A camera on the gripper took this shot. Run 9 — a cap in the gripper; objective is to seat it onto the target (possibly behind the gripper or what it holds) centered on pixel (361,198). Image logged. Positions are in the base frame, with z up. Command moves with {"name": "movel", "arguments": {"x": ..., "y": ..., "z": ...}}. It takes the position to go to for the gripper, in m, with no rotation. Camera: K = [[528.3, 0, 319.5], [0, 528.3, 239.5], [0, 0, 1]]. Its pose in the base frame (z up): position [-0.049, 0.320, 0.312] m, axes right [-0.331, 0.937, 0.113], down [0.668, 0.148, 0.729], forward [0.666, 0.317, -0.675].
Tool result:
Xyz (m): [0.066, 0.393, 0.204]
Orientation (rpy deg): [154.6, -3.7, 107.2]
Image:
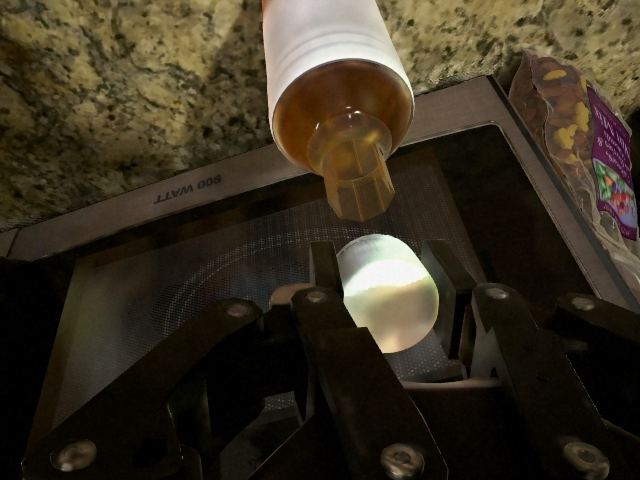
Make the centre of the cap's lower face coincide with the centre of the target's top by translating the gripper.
{"name": "movel", "arguments": {"x": 0.065, "y": 0.395, "z": 0.166}}
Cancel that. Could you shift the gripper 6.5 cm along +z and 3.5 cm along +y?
{"name": "movel", "arguments": {"x": 0.066, "y": 0.428, "z": 0.269}}
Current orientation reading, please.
[154.6, -3.7, 107.2]
